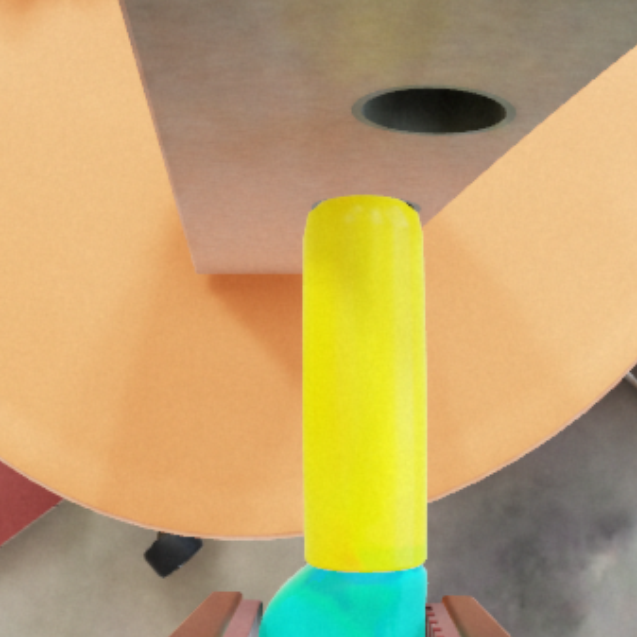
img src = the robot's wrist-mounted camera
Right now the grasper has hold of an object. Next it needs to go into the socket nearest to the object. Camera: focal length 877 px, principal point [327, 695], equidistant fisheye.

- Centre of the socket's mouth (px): [433, 112]
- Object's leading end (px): [362, 199]
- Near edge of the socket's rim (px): [436, 88]
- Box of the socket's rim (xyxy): [361, 88, 506, 133]
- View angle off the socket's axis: 71°
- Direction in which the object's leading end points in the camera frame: [-0.01, -0.94, -0.33]
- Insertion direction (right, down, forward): [0.01, -0.95, -0.32]
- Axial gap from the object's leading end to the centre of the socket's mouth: 13.0 mm
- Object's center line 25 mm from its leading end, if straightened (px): [361, 382]
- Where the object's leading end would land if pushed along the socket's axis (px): [363, 110]
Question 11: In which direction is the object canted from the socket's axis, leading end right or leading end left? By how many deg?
1° left
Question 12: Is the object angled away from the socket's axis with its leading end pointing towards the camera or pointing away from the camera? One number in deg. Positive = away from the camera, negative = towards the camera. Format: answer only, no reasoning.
-1
